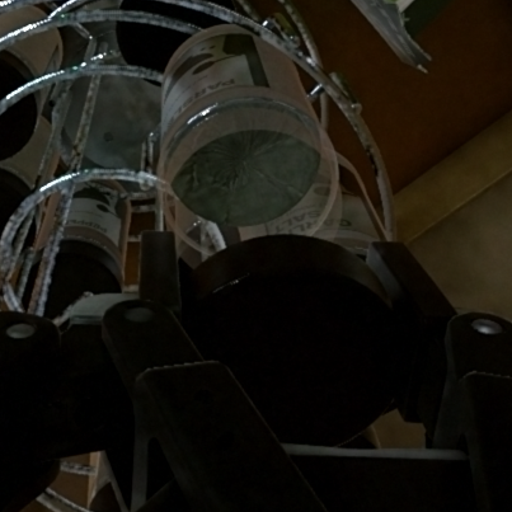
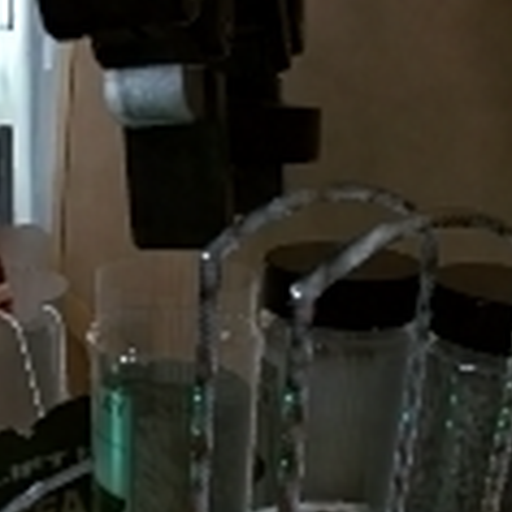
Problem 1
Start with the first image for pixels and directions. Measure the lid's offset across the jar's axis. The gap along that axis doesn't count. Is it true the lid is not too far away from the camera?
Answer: No
